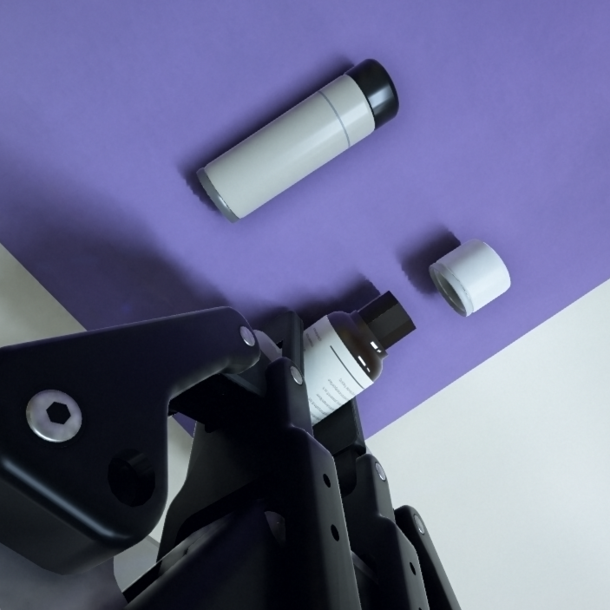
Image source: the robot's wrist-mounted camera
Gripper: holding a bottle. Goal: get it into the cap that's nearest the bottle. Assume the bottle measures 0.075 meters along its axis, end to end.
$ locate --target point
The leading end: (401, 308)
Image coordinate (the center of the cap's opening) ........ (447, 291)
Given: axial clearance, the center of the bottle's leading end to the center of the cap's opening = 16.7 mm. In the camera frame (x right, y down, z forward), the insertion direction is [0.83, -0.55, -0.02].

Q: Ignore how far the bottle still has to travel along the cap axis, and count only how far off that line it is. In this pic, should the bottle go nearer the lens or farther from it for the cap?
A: Farther
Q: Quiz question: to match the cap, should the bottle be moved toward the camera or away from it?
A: Away from it
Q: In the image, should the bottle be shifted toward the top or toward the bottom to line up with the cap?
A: Toward the bottom
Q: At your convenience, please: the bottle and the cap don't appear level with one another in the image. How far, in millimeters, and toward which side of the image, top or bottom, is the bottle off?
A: Toward the top, 3.7 mm
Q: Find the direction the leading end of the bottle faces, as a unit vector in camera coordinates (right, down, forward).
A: [0.81, -0.58, -0.03]
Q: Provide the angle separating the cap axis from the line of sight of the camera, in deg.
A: 77 degrees
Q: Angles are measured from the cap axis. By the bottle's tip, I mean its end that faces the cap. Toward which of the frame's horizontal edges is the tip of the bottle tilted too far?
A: Toward the top edge
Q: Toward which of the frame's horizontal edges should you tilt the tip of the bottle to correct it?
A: Toward the bottom edge
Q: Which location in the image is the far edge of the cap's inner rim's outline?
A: (441, 294)
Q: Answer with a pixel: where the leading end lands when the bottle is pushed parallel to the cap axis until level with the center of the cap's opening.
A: (442, 281)
